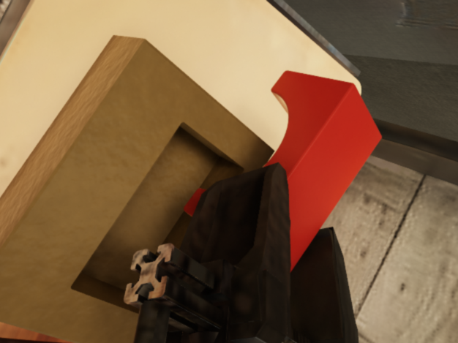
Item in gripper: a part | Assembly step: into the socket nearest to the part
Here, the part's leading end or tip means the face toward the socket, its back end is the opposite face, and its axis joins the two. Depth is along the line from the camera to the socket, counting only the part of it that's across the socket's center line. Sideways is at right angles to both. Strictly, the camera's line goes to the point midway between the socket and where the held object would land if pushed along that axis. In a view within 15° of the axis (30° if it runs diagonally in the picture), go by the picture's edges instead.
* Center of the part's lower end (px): (255, 159)
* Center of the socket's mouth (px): (163, 224)
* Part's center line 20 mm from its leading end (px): (295, 176)
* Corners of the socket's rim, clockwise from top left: (182, 121), (244, 169), (147, 317), (69, 288)
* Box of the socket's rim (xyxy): [69, 121, 244, 317]
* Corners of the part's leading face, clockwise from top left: (284, 68), (317, 117), (227, 243), (181, 208)
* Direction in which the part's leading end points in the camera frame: [-0.61, -0.32, 0.72]
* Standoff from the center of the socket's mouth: 4.2 mm
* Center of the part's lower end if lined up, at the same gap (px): (169, 228)
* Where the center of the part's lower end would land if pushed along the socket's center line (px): (248, 156)
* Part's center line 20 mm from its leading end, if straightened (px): (290, 175)
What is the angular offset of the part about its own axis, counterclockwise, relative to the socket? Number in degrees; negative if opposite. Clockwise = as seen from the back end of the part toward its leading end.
-5
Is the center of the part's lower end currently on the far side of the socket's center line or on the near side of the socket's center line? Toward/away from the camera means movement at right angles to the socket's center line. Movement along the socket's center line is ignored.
Far side
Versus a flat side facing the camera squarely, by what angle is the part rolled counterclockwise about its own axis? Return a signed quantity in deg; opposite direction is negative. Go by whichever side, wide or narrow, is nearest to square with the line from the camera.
-17
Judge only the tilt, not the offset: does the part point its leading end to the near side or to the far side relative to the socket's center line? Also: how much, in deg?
Near side, 7°
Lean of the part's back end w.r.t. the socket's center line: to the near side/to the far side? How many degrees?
Far side, 7°
